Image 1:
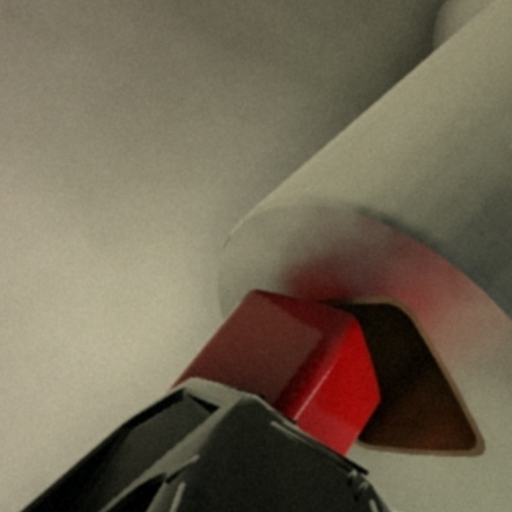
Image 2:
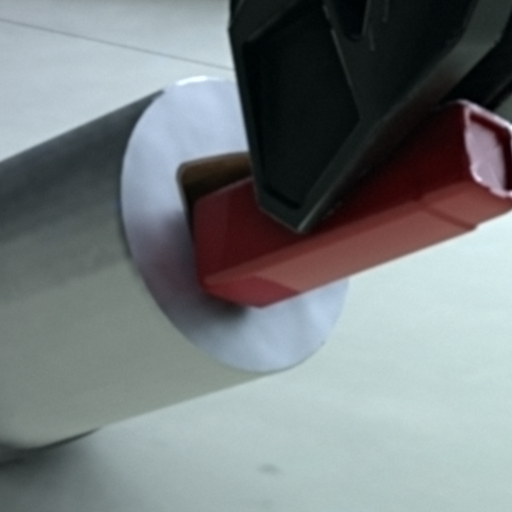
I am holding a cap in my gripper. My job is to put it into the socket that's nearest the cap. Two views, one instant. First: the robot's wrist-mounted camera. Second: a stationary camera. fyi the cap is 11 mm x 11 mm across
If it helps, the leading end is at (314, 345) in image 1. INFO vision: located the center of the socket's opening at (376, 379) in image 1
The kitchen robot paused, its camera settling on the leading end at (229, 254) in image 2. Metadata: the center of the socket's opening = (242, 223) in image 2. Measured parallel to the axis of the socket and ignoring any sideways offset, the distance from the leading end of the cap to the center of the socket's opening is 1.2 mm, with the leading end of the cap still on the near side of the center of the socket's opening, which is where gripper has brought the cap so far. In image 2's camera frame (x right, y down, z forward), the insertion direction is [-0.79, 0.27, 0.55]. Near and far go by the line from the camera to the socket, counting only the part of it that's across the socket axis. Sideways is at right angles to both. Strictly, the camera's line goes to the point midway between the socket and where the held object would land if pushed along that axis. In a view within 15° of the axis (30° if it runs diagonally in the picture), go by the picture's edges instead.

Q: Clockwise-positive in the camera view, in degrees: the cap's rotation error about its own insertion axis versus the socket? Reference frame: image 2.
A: 22.4°
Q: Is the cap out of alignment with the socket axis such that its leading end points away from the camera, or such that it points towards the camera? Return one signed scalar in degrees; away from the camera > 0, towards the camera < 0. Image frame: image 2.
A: -6.5
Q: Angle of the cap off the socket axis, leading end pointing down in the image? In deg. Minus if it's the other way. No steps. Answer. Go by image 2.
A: 0.9
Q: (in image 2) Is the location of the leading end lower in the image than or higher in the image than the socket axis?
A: lower
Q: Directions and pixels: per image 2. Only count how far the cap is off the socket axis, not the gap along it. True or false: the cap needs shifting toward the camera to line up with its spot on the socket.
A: False
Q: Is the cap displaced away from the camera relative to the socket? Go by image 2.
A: No
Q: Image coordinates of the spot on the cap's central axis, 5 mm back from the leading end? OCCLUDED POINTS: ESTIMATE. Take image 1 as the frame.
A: (282, 389)
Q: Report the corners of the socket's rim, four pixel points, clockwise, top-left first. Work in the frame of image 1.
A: (274, 310), (402, 299), (487, 453), (355, 445)
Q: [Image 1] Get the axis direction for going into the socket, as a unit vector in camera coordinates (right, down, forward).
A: [0.59, -0.55, 0.59]
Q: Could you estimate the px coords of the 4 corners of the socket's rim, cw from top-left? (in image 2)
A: (174, 167), (269, 151), (307, 275), (213, 299)
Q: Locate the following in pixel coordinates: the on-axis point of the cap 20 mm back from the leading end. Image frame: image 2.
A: (374, 198)
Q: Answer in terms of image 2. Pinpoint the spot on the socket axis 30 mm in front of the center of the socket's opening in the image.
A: (445, 147)
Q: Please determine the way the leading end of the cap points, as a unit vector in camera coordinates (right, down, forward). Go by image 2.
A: [-0.84, 0.31, 0.45]
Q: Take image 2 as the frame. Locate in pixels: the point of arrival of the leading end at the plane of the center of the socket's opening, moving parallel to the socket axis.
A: (221, 257)
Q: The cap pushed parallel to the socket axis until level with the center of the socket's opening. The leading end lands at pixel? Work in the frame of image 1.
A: (323, 335)
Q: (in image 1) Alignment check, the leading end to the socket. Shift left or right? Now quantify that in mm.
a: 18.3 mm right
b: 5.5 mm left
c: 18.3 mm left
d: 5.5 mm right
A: d
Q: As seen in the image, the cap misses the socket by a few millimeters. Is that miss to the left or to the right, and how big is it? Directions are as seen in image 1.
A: To the left, 5.5 mm
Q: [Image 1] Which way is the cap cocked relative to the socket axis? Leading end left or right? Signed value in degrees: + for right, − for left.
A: -6.3
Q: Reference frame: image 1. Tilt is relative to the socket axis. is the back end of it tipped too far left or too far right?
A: right
